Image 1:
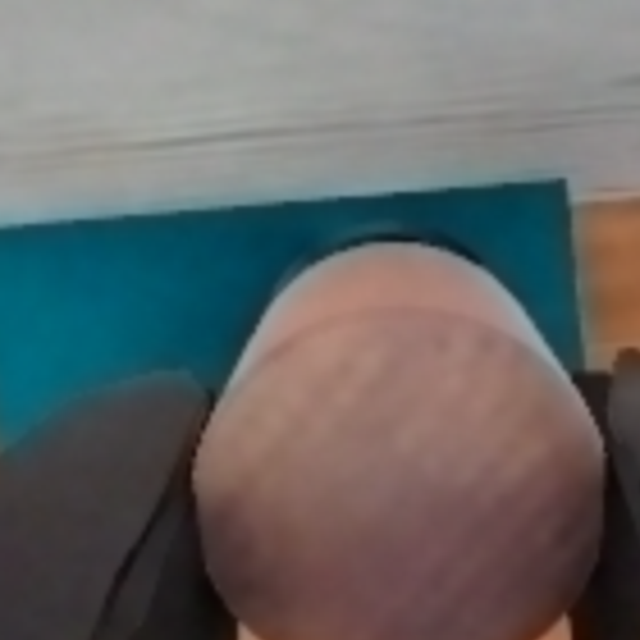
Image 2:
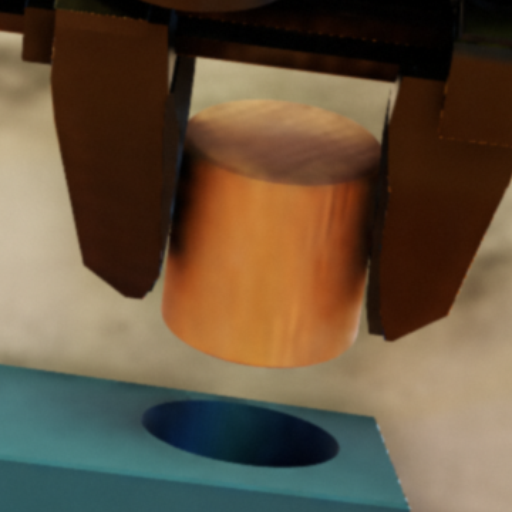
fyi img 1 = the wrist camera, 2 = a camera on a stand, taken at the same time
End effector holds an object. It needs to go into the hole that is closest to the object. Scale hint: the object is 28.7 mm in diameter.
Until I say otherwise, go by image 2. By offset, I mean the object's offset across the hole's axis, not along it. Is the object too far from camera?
No
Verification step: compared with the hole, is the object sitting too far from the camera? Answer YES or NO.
NO
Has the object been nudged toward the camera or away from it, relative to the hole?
Toward it
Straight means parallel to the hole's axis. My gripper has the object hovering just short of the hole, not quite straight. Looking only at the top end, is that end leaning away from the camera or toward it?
Toward the camera.
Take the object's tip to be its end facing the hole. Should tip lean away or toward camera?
toward
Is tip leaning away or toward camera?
away
